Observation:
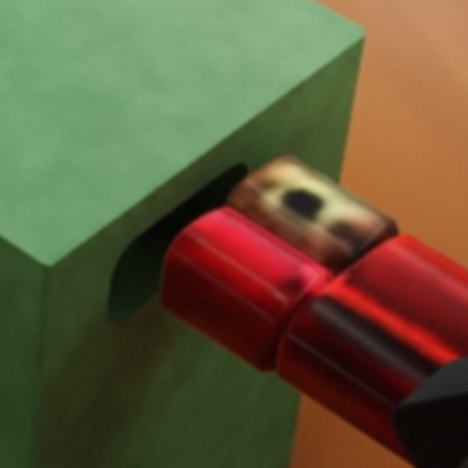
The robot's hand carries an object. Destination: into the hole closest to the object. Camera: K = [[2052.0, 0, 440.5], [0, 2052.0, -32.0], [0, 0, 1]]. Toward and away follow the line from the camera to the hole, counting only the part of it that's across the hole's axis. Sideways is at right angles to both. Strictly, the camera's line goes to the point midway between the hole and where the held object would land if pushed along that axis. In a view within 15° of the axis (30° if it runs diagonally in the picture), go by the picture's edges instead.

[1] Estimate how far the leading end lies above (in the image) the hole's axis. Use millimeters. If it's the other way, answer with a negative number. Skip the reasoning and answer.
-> 4
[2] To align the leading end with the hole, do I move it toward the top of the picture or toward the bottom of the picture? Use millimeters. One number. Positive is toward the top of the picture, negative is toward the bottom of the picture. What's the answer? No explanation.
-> -4
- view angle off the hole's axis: 65°
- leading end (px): (218, 221)
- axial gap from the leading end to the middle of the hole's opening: 2 mm
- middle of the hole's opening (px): (179, 240)
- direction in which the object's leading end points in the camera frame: [-0.81, -0.44, 0.39]
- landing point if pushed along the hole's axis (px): (201, 210)
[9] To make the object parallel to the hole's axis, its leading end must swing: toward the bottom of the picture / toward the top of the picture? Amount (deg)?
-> 0°
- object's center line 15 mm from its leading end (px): (332, 293)
